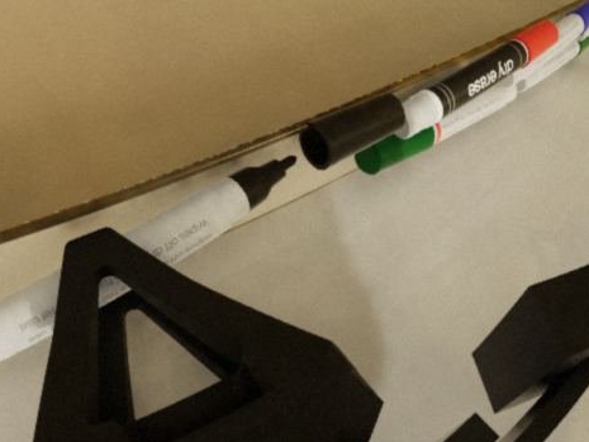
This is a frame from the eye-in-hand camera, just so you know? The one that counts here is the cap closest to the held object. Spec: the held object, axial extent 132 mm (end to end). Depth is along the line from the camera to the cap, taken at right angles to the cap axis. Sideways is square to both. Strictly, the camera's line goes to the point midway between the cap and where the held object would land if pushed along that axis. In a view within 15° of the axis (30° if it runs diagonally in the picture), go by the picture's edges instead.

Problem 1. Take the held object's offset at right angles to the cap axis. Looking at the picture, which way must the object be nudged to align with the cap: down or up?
Up
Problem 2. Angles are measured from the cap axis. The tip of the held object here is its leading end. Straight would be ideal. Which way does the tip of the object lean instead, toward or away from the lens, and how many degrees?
Away from the lens, 2.1°
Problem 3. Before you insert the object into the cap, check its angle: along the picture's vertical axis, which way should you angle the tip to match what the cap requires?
Down
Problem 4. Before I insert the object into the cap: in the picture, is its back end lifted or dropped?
Dropped
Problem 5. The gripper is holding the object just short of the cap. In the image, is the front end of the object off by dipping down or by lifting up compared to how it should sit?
up
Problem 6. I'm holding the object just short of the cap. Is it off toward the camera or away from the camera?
It's off away from the camera.
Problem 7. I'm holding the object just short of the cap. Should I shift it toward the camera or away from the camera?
I should shift it toward the camera.
